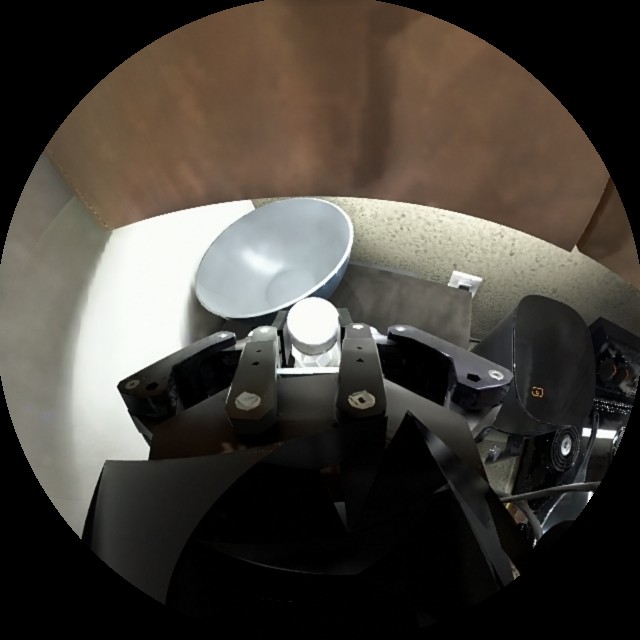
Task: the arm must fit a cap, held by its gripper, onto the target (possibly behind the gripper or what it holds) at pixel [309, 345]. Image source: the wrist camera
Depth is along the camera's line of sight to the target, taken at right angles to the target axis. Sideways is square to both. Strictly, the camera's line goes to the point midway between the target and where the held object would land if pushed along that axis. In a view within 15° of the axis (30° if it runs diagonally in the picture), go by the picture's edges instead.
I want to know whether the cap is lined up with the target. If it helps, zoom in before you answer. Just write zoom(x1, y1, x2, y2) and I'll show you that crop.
zoom(270, 300, 370, 400)
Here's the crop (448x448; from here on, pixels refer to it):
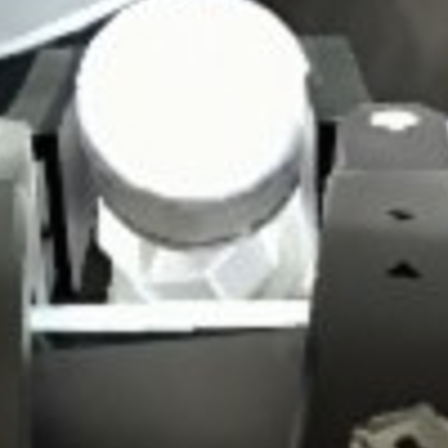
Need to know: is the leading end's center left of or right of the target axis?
right
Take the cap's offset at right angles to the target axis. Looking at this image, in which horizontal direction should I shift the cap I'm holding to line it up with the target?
To the left.
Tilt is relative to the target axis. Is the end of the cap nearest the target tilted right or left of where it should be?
left
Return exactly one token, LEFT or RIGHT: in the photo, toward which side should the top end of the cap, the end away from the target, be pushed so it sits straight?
LEFT
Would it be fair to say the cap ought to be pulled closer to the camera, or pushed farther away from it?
pulled
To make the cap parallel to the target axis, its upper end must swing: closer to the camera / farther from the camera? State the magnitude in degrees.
farther, 14°
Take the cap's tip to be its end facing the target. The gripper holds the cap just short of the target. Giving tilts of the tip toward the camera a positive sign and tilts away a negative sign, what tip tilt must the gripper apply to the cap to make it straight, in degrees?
+14°
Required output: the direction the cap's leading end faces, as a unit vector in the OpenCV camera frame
[0.01, 0.36, 0.93]
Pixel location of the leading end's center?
(197, 147)
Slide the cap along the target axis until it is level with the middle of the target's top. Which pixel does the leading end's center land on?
(210, 172)
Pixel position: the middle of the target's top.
(175, 204)
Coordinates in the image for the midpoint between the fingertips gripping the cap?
(197, 107)
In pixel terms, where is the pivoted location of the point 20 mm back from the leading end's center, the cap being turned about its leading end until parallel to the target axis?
(160, 78)
